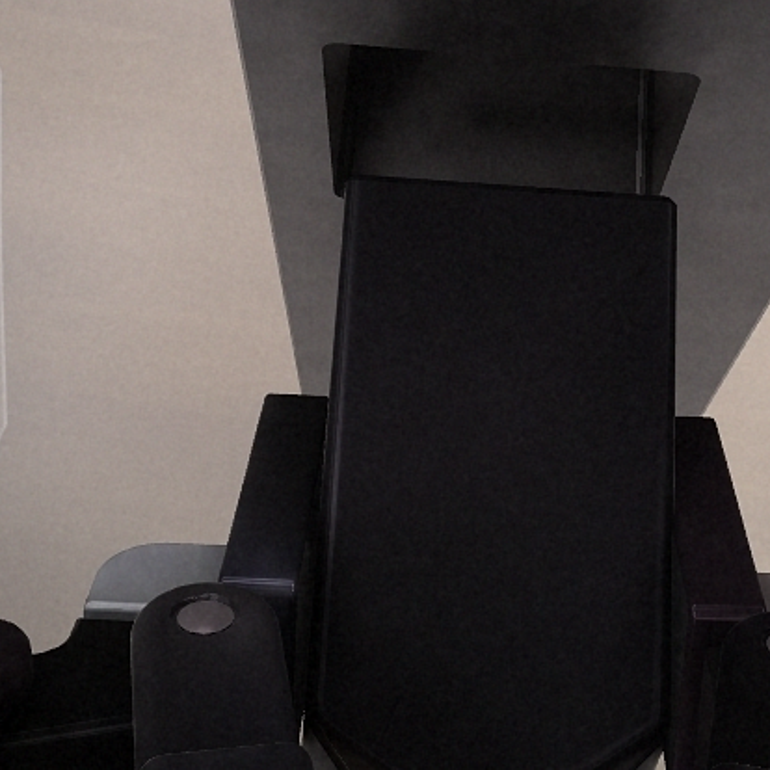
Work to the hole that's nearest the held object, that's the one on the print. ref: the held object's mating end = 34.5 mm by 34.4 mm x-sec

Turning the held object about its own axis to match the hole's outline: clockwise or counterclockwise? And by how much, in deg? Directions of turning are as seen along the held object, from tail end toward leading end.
Counterclockwise, 3°
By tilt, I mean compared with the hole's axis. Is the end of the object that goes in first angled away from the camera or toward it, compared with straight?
toward
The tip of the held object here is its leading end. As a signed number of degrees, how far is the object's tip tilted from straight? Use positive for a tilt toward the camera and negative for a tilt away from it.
+10°
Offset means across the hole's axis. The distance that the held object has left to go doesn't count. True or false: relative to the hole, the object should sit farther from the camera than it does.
False
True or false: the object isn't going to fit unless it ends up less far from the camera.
True
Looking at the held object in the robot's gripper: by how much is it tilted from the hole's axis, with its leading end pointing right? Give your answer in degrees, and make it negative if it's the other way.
-1
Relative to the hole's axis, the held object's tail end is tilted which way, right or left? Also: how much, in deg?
Right, 1°
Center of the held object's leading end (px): (497, 220)
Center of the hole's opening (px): (501, 141)
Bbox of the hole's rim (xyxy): [320, 41, 703, 223]
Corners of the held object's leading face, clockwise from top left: (346, 170), (680, 194), (620, 262), (341, 243)
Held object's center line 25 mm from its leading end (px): (486, 448)
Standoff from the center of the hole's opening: 6.1 mm
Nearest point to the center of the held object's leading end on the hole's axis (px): (498, 193)
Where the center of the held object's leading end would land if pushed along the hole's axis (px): (500, 170)
